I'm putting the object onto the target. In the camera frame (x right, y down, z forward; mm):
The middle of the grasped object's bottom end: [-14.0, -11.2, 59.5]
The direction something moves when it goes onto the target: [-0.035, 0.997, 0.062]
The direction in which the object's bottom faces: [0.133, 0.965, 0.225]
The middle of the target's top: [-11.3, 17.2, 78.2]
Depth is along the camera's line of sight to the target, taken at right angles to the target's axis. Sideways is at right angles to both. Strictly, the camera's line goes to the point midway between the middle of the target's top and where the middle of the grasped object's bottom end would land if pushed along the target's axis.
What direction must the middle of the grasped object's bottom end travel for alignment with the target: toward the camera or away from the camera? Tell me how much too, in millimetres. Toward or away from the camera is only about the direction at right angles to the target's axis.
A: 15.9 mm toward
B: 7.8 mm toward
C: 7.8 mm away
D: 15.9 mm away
D
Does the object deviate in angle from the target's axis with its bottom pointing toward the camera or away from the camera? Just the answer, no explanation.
away
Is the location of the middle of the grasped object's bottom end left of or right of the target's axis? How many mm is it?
left, 6.7 mm
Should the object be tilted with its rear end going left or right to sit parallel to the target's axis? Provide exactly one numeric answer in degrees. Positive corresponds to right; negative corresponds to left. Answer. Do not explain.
11
